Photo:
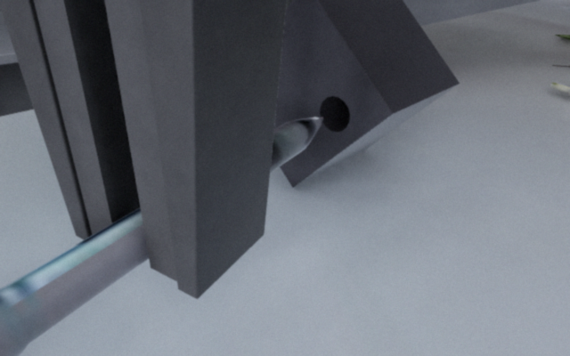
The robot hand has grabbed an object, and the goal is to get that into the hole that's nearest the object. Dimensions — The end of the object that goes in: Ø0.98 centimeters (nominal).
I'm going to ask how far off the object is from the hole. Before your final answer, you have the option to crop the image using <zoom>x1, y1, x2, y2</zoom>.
<zoom>250, 10, 410, 170</zoom>
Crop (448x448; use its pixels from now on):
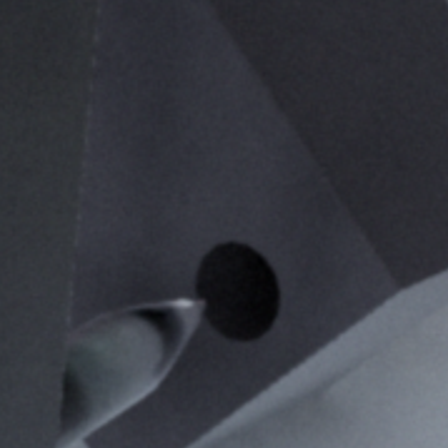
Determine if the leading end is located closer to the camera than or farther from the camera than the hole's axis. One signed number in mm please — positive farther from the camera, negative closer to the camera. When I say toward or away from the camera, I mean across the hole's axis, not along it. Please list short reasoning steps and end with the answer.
Leading end at (202, 304), hole at (236, 292)
Gap along the axis ≈ 7.3 mm
Pushed straight in, it lands at (238, 290)
Its miss has a component of 2.1 px closer to the camera
Scale that way ≈ 6.55 px/mm
Offset = 2.1 / 6.55 = 0.3 mm
=> -0.3
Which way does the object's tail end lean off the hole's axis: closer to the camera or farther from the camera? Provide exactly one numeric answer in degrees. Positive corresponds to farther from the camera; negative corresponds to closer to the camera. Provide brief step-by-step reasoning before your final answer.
Leading end at (202, 304)
30 mm back along its center line: (67, 390)
If it were straight, that would be at (28, 371)
The difference has a component of 26.7 px closer to the camera
At about 6.75 px/mm, that's 26.7 / 6.75 = 4.0 mm
Its tail end leans asin(4.0 / 30) = 8° that way, so its leading end points farther from the camera
=> -8
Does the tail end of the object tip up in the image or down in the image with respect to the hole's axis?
Down
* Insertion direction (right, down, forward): [0.65, -0.32, 0.69]
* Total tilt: 10°
